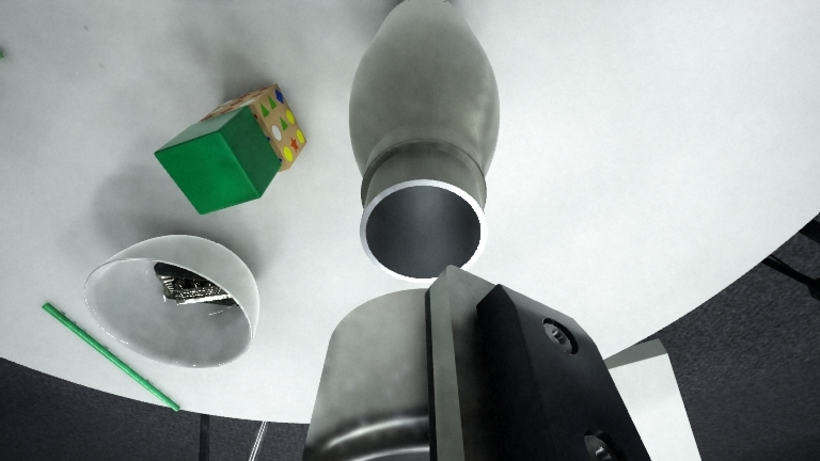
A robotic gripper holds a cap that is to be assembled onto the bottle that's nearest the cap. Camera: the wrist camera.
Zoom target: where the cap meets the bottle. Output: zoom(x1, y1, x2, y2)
zoom(180, 31, 610, 461)
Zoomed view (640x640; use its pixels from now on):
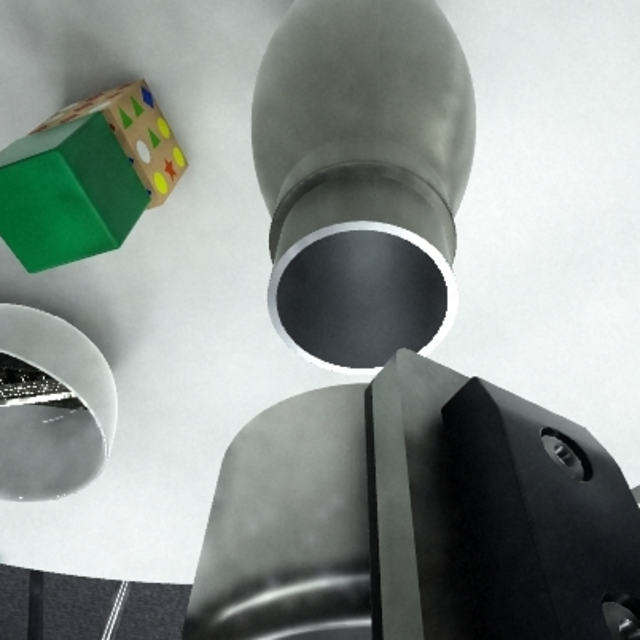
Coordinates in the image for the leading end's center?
(367,479)
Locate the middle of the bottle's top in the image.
(361,305)
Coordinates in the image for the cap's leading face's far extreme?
(367,558)
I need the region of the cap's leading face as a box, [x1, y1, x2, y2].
[223, 374, 513, 558]
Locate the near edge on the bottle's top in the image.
(361,220)
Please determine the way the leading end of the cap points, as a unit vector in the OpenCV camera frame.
[0.02, -0.58, 0.81]
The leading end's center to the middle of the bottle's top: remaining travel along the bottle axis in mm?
28.9 mm
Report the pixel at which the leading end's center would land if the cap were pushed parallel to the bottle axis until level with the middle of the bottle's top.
(366,341)
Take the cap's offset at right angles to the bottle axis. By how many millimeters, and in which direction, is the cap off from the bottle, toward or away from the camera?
8.0 mm away from the camera
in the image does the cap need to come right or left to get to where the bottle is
left
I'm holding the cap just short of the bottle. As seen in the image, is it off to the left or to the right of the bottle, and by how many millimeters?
To the right, 0.8 mm
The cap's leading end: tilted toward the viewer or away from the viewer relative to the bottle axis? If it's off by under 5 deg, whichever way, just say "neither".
neither
